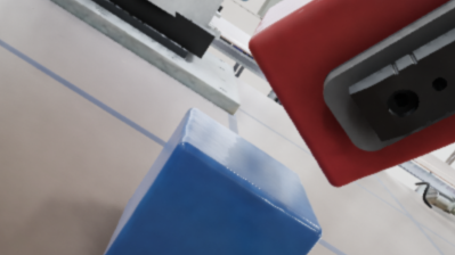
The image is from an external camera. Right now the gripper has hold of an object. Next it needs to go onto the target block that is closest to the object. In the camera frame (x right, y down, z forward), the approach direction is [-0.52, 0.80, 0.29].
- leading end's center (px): (294, 93)
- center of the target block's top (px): (250, 159)
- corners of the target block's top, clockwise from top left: (192, 103), (300, 172), (326, 231), (181, 140)
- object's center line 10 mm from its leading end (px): (324, 77)
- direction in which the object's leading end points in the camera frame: [-0.79, 0.42, 0.44]
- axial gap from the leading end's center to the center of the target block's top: 26.0 mm
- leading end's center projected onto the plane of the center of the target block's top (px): (246, 158)
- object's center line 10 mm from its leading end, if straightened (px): (313, 65)

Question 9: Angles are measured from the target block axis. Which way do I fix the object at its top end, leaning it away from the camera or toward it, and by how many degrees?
Away from the camera, 8°

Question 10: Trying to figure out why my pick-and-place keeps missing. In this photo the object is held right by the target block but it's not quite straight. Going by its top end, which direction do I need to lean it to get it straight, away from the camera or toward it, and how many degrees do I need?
Away from the camera, 8°

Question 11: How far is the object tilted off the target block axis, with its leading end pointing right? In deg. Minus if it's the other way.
-27

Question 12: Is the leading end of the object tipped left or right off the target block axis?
left

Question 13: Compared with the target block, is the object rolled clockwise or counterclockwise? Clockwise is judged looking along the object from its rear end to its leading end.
clockwise

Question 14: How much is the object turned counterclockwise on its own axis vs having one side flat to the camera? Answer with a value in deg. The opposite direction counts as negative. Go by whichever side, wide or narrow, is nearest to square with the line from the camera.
15

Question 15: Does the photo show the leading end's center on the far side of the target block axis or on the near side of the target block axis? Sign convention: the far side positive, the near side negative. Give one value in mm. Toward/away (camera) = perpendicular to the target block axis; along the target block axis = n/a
-2.2
